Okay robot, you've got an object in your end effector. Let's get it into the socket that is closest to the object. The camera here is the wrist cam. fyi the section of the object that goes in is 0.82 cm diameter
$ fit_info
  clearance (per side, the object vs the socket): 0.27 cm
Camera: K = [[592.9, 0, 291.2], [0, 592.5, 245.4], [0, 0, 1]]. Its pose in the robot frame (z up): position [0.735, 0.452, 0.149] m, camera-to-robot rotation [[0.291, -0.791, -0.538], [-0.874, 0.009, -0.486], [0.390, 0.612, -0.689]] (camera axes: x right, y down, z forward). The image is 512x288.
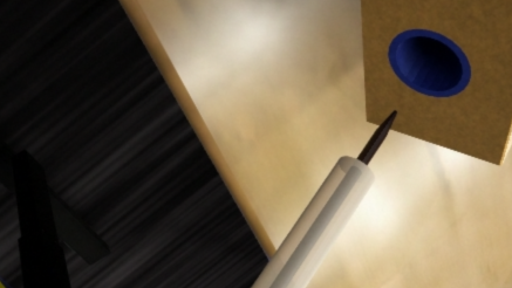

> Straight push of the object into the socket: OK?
No. Swing the object's back end 3 degrees right and 2 degrees to the near side, pivoting on its leading end. Move the object 9.6 mm to the near side. Then guide it straight in.
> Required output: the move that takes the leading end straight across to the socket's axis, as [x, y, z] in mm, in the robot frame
[7.5, 2.4, 5.4]
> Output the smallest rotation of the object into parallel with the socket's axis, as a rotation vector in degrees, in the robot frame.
[3, 3, 0]
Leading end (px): [395, 111]
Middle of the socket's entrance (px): [428, 64]
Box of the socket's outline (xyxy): [395, 36, 462, 91]
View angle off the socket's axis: 49 degrees
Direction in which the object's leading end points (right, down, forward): [0.53, -0.78, 0.31]
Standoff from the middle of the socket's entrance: 6.0 mm
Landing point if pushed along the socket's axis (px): [407, 90]
